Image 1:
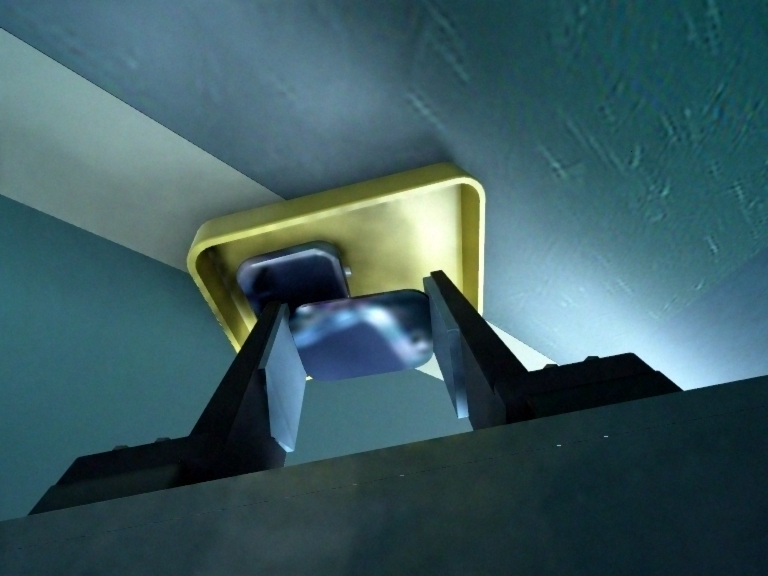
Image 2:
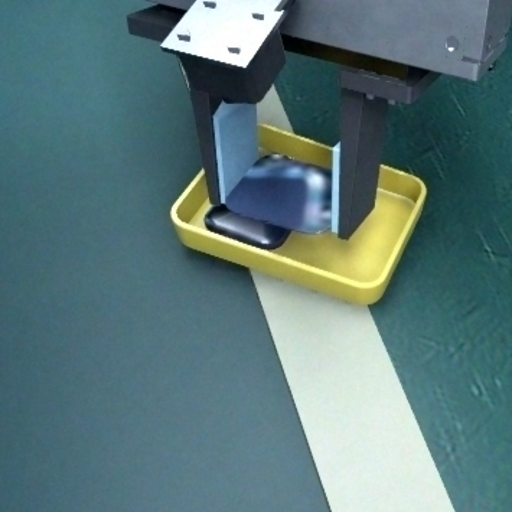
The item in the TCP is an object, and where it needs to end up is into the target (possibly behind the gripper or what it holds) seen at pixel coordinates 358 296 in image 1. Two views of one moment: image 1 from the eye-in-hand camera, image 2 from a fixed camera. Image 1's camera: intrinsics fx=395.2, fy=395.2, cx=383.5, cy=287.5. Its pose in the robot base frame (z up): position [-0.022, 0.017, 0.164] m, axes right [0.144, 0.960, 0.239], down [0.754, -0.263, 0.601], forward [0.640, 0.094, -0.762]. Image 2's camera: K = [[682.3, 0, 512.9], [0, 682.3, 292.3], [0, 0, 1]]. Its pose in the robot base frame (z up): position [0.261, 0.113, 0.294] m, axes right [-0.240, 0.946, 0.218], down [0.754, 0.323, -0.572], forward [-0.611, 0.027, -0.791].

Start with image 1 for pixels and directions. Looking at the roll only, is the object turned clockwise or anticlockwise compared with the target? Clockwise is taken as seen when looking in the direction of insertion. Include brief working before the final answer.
Across its leading end, its midline runs from (299, 346) to (430, 326)
Matched to the target, that would run from (299, 347) to (430, 324)
So it's rolled about 2° clockwise
So: clockwise

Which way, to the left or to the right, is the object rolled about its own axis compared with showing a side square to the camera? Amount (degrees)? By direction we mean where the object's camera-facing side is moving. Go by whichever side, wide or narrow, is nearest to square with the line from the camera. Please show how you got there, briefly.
Across its leading end, its midline runs from (299, 346) to (430, 326)
Square to the camera, that would run from (298, 342) to (430, 329)
So it's rolled about 4° to the left
So: left, 4°

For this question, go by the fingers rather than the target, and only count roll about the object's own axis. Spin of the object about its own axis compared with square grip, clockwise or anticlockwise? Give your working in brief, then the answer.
Across its leading end, its midline runs from (299, 346) to (430, 326)
Square in the fingers, that would run from (299, 347) to (430, 324)
So it's rolled about 2° clockwise
So: clockwise

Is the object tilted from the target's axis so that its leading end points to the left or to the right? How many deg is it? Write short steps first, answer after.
Leading end at (364, 336)
10 mm back along its center line: (367, 358)
If it were straight, that would be at (371, 357)
The difference has a component of 4.2 px to the left
At about 3.11 px/mm, that's 4.2 / 3.11 = 1.4 mm
Its rear end leans asin(1.4 / 10) = 8° that way, so its leading end points to the right
So: right, 8°

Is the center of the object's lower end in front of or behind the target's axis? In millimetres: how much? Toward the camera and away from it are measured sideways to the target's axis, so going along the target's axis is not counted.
behind, 8.9 mm
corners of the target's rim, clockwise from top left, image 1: (185, 251), (479, 177), (478, 327), (264, 389)
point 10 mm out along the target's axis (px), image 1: (364, 315)
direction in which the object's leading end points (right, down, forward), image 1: [-0.11, -0.62, 0.77]
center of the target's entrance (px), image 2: (306, 199)
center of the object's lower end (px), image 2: (293, 195)
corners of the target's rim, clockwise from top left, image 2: (246, 120), (426, 183), (375, 288), (168, 218)
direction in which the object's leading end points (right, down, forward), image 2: [-0.09, 0.62, 0.78]
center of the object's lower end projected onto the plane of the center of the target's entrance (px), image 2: (294, 211)
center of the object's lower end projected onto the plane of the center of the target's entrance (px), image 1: (359, 315)

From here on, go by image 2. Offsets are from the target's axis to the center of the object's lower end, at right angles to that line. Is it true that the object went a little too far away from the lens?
No

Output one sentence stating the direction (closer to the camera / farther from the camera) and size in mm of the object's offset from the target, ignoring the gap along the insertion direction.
The object is 7.3 mm closer to the camera.
